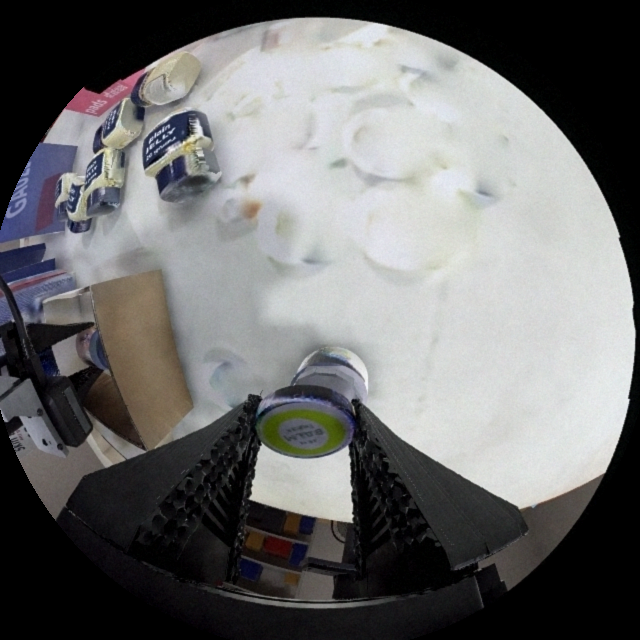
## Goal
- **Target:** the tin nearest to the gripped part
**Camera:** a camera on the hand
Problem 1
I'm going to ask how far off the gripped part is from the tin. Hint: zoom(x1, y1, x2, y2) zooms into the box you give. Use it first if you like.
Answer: zoom(250, 300, 420, 470)
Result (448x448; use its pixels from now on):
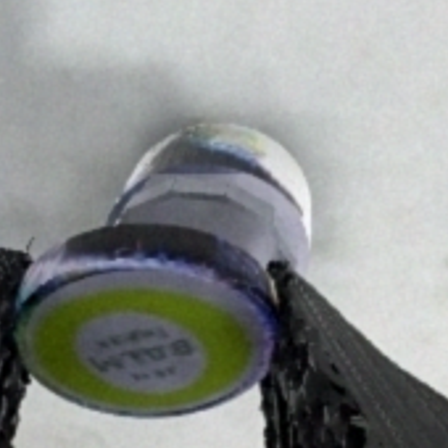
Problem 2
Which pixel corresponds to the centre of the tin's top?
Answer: [198, 274]
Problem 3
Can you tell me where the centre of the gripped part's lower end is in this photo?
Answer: [145, 319]
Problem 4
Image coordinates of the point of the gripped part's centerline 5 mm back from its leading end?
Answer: [143, 344]
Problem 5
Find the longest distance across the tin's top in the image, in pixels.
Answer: 193
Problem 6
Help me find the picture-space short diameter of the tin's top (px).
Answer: 147
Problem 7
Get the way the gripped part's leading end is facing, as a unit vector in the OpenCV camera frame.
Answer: [0.00, -0.42, 0.91]
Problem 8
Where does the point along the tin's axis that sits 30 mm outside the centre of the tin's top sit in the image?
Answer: [161, 399]
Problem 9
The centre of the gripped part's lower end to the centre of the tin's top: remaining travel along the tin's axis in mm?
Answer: 16.8 mm
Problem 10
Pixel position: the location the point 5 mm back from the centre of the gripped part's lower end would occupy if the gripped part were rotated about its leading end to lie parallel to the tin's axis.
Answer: [137, 341]
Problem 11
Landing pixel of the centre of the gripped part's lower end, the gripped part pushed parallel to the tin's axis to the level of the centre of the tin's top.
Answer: [168, 257]
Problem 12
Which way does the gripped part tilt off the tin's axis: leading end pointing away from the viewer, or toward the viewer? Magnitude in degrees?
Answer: 4° toward
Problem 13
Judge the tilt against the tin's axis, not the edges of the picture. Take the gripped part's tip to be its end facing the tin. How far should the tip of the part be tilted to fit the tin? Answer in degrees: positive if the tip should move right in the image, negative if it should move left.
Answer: +12°
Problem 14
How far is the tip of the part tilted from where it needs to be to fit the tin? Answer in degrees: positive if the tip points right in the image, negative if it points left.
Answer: -12°
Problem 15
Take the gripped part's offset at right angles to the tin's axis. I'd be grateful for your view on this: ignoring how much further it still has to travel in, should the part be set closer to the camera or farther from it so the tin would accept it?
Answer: farther
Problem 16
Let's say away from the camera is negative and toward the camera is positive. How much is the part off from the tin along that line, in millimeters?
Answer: +1.8 mm
